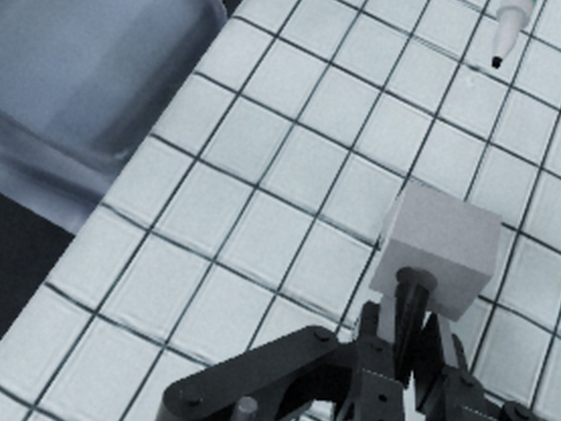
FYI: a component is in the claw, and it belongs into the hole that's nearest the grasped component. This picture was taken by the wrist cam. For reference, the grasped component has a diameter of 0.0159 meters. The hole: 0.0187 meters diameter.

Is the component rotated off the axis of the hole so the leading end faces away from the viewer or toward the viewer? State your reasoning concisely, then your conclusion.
If it were straight, the component would be seen about 56° from end-on
It's seen about 62° from end-on
Its back end leans 62 - 56 = 6° away from the viewer, so its leading end points toward the viewer
So: toward

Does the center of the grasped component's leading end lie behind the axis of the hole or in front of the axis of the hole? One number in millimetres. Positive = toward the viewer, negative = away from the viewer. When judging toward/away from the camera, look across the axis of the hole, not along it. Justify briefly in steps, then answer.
Leading end at (412, 291), hole at (416, 279)
Gap along the axis ≈ 1.9 mm
Pushed straight in, it lands at (413, 287)
Its miss has a component of 8.2 px away from the viewer
Scale that way ≈ 1.29 px/mm
Offset = 8.2 / 1.29 = 6.4 mm
So: -6.4

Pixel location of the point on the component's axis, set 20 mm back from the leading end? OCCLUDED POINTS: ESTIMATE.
(402, 332)

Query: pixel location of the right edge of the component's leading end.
(430, 296)

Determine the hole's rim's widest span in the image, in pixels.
43

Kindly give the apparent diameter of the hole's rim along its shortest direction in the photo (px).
25

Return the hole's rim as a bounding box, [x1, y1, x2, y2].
[395, 266, 437, 293]

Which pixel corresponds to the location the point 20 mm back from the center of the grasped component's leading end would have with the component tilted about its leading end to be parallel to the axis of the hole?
(402, 330)

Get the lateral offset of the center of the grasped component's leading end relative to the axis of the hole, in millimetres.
6.3
